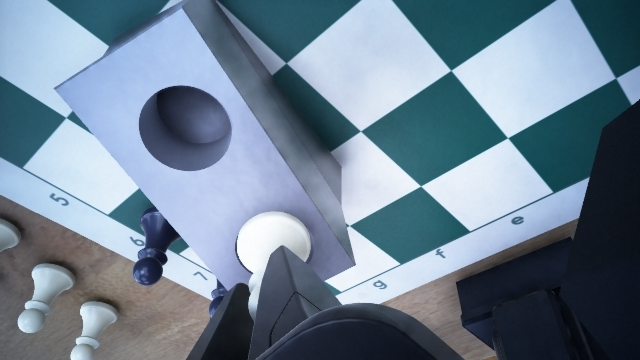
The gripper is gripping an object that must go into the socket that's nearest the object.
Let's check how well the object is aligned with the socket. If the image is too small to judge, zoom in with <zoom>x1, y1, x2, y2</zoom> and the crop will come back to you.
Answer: <zoom>200, 190, 340, 330</zoom>
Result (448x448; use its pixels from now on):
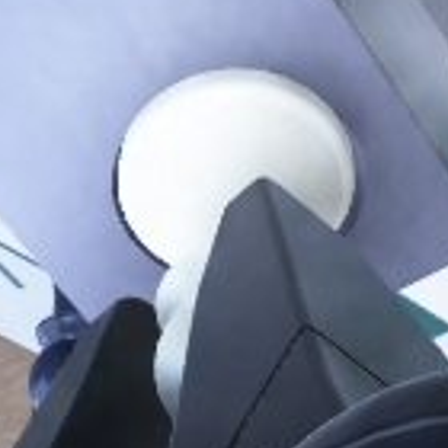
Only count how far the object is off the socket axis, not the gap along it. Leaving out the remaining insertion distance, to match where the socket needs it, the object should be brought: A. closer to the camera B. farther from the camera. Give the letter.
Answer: B
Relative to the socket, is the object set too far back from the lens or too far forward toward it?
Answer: Too far forward toward the lens, 2.4 mm.
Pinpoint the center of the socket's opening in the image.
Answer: (239, 185)
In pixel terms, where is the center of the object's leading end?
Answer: (237, 164)
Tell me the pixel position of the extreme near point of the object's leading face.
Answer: (237, 63)
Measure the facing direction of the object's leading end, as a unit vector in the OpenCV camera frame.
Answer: [-0.08, -0.44, 0.90]
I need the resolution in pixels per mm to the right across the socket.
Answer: 11.2
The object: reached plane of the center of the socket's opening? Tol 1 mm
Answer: yes
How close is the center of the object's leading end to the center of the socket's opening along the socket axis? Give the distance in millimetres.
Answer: 0.1 mm
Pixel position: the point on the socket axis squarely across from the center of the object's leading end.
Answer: (239, 186)
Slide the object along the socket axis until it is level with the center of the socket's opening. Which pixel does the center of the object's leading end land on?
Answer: (237, 163)
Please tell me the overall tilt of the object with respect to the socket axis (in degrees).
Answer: 0 degrees
